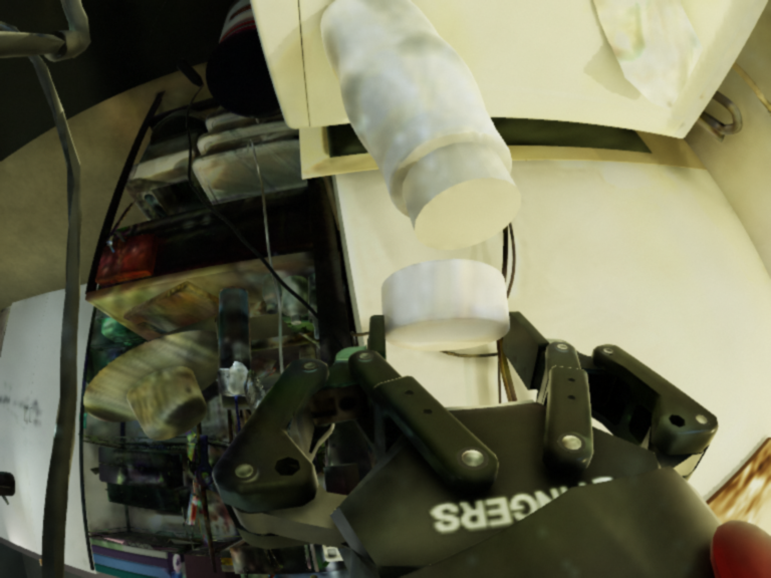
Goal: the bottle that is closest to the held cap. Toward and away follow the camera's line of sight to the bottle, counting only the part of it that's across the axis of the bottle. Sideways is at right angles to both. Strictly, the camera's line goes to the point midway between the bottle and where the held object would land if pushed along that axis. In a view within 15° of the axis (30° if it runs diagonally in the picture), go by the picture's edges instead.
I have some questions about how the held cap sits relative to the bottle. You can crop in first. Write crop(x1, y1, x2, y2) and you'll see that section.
crop(310, 90, 570, 350)
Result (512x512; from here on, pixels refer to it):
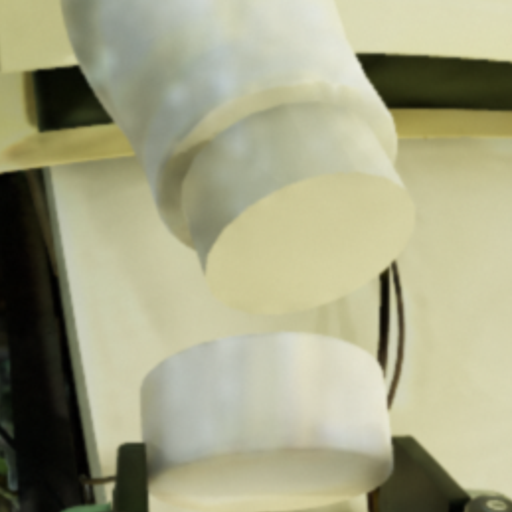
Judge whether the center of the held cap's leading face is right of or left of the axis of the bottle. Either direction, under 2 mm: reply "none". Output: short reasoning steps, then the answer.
Leading end at [261, 385], bottle at [314, 251]
Gap along the axis ≈ 22.0 mm
Pushed straight on, it lands at [238, 314]
Its miss has a component of 93.4 px left
Scale that way ≈ 3.87 px/mm
Offset = 93.4 / 3.87 = 24.1 mm
Answer: Left
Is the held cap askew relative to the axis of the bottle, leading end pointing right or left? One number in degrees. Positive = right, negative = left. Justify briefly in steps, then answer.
Leading end at [261, 385]
20 mm back along its center line: [267, 461]
If it were straight, that would be at [284, 457]
The difference has a component of 17.2 px left
At about 4.09 px/mm, that's 17.2 / 4.09 = 4.2 mm
Its rear end leans asin(4.2 / 20) = 12° that way, so its leading end points right
Answer: 12
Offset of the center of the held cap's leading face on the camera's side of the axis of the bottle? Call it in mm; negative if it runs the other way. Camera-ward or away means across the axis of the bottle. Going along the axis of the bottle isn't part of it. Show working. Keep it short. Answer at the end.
Leading end at [261, 385], bottle at [314, 251]
Gap along the axis ≈ 22.0 mm
Pushed straight on, it lands at [238, 314]
Its miss has a component of 32.7 px away from the camera
Scale that way ≈ 2.04 px/mm
Offset = 32.7 / 2.04 = 16.0 mm
Answer: -16.0
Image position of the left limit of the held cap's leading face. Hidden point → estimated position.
[147, 402]
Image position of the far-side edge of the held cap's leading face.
[281, 424]
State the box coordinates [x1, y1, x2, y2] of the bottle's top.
[205, 172, 415, 314]
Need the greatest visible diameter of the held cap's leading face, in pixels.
242
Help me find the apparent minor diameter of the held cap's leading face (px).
96
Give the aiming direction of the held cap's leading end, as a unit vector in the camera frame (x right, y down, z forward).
[-0.01, -0.92, 0.39]
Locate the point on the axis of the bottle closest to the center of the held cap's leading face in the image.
[345, 325]
